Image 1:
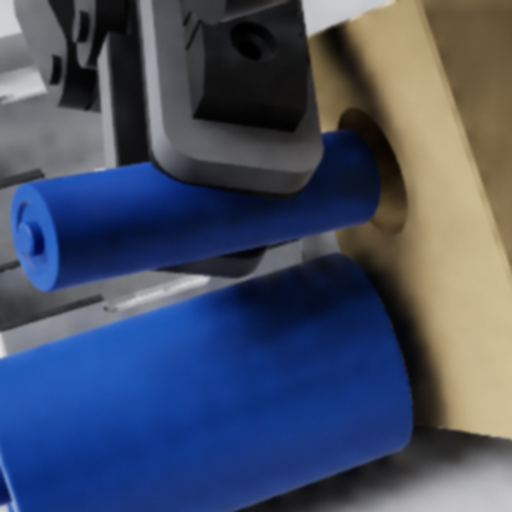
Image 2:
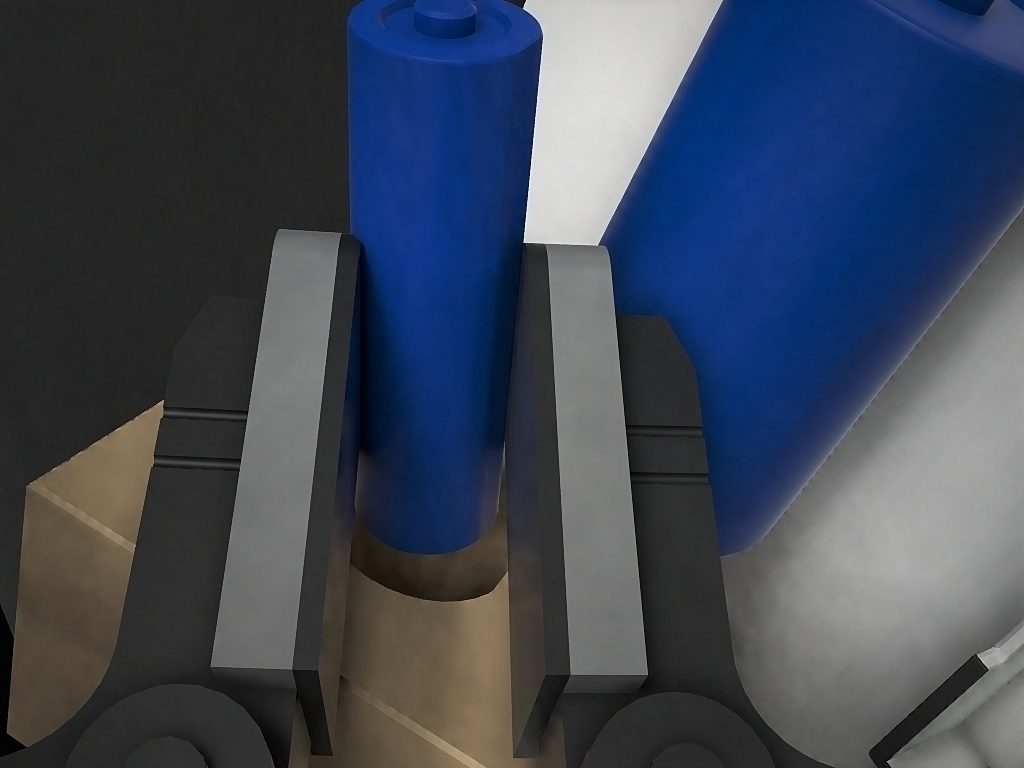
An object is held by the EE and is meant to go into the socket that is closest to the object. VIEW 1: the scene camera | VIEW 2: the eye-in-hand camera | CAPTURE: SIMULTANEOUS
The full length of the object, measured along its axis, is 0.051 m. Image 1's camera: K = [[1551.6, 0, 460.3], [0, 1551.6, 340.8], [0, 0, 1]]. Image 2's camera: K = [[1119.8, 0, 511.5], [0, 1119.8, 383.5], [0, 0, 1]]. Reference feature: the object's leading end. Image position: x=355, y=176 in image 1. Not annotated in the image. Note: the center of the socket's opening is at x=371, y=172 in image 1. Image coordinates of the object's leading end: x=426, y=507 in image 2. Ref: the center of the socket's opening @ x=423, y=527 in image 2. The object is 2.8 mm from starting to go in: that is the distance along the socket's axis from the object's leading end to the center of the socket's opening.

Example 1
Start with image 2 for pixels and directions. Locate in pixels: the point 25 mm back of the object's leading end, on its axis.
x=434, y=301

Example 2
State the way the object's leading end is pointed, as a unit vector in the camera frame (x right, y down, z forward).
[-0.07, 0.78, 0.62]

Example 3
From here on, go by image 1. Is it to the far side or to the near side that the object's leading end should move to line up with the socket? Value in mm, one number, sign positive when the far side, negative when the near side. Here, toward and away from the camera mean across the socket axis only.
0

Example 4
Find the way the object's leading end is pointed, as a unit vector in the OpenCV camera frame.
[0.78, -0.22, 0.59]

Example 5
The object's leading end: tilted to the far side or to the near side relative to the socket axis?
Far side

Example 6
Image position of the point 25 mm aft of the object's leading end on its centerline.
x=204, y=205

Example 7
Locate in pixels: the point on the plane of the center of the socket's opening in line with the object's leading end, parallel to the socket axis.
x=371, y=170

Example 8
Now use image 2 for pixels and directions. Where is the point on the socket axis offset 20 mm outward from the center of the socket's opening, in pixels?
x=478, y=372

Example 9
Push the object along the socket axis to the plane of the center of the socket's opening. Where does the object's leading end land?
x=419, y=527

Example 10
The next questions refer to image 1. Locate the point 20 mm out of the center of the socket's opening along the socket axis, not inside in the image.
x=249, y=217

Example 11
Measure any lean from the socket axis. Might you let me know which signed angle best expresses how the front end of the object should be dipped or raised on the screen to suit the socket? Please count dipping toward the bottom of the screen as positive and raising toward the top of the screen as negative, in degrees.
-8°

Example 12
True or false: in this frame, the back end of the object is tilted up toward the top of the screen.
True
